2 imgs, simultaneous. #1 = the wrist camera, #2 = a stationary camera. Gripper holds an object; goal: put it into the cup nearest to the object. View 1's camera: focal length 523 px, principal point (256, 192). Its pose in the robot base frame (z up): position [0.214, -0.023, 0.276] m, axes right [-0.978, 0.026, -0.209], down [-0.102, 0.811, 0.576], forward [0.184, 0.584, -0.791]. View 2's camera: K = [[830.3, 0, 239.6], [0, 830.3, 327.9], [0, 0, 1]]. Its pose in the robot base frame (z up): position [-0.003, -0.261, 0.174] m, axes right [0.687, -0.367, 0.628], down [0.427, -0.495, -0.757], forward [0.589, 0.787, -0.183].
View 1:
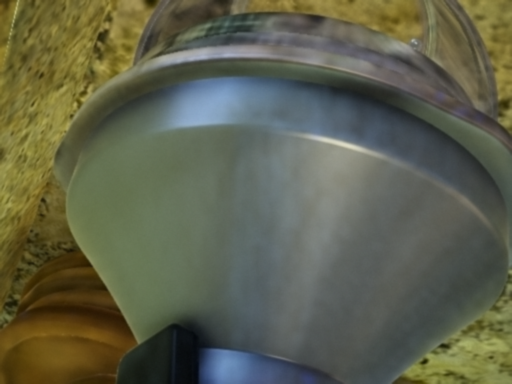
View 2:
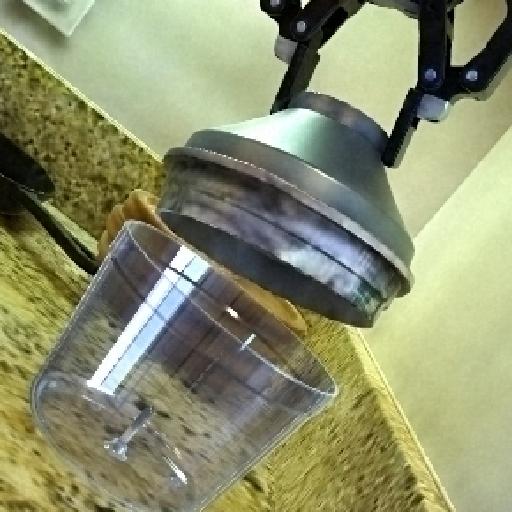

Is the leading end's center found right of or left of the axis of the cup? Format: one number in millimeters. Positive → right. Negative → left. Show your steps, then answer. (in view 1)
Leading end at (293, 163), cup at (301, 131)
Gap along the axis ≈ 22.5 mm
Pushed straight in, it lands at (302, 131)
Its miss has a component of 1.0 px right
Scale that way ≈ 2.67 px/mm
Offset = 1.0 / 2.67 = 0.4 mm
=> +0.4
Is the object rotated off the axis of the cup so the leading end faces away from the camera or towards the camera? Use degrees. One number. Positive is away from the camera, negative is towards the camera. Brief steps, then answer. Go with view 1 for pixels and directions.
Leading end at (293, 163)
50 mm back along its center line: (269, 298)
If it were straight, that would be at (264, 263)
The difference has a component of 38.3 px away from the camera
At about 2.52 px/mm, that's 38.3 / 2.52 = 15.2 mm
Its rear end leans asin(15.2 / 50) = 18° that way, so its leading end points towards the camera
=> -18
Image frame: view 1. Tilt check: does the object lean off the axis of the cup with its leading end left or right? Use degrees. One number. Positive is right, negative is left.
-5
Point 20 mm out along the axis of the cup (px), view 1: (293, 159)
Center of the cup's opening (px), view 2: (234, 306)
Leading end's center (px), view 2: (262, 271)
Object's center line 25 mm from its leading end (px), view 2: (285, 227)
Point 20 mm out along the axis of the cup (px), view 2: (259, 275)
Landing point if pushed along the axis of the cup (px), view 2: (234, 306)
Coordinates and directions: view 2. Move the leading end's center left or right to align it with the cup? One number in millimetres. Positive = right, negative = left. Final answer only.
+0.2
